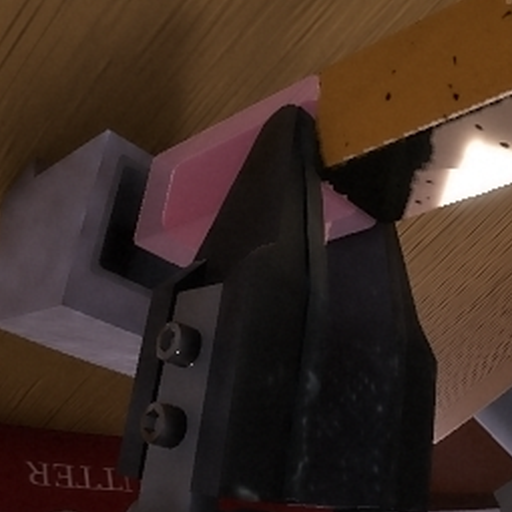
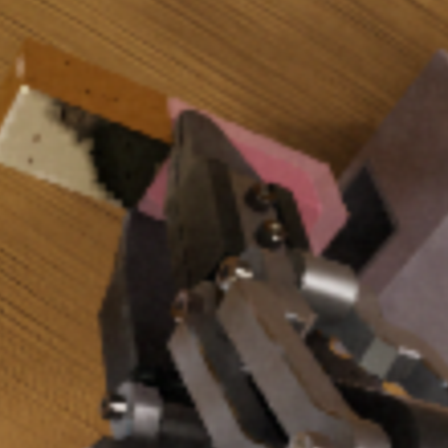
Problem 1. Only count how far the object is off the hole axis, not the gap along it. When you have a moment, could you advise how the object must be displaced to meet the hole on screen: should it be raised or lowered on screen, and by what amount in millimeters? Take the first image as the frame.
Lowered, 2 mm

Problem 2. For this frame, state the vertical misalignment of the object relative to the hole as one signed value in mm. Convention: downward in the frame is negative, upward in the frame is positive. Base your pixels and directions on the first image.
+2 mm

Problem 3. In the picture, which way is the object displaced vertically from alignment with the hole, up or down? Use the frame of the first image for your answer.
Up
